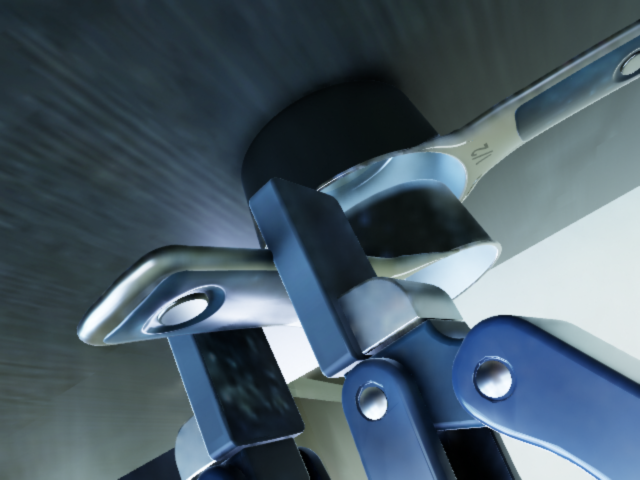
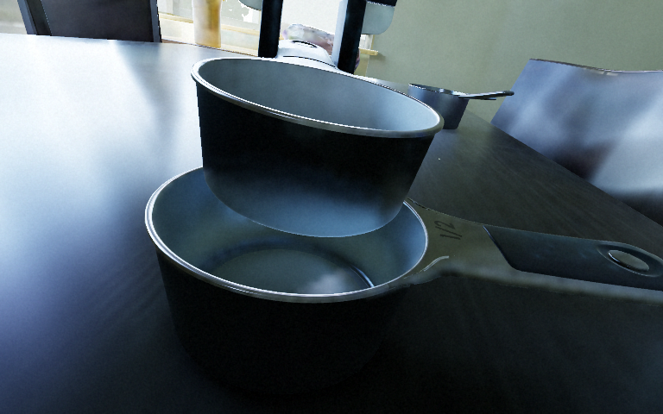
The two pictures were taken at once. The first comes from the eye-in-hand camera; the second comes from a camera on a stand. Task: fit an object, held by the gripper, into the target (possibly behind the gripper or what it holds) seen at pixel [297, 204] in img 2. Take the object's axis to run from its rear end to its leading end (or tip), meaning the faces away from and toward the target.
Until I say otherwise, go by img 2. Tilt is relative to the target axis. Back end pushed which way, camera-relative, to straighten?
Away from the camera.
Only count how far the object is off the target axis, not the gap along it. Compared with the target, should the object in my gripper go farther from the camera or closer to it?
It should go closer to the camera.
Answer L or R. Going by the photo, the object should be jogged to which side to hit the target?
L
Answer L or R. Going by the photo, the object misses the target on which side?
R
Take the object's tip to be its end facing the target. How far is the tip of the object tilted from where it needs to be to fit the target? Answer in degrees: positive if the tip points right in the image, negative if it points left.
-2°
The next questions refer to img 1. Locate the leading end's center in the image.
(371, 232)
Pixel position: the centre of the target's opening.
(368, 226)
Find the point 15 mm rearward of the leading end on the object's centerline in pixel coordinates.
(396, 272)
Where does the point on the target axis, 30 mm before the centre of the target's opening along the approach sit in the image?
(411, 306)
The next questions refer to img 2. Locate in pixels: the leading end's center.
(306, 181)
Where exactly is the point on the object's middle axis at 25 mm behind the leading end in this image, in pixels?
(323, 91)
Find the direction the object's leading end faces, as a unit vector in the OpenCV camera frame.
[-0.20, 0.84, 0.50]
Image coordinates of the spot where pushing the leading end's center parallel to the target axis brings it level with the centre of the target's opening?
(304, 197)
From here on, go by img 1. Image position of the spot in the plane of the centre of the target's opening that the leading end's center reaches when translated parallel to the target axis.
(365, 220)
